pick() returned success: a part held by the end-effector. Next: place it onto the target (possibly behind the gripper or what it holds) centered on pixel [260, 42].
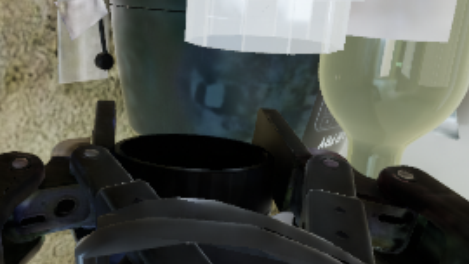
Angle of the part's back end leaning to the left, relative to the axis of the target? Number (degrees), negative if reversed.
-1
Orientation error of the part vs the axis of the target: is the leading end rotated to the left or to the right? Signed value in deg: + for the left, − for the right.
1
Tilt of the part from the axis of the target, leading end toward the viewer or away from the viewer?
Away
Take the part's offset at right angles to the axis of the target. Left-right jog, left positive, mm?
-19.5 mm
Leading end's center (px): (192, 149)
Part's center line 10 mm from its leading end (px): (190, 177)
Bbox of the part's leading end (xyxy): [112, 133, 275, 171]
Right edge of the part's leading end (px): (275, 155)
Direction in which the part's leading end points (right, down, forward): [0.03, -0.99, -0.13]
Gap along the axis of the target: 37.5 mm
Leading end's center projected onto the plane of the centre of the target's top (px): (199, 40)
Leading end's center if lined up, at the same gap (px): (249, 151)
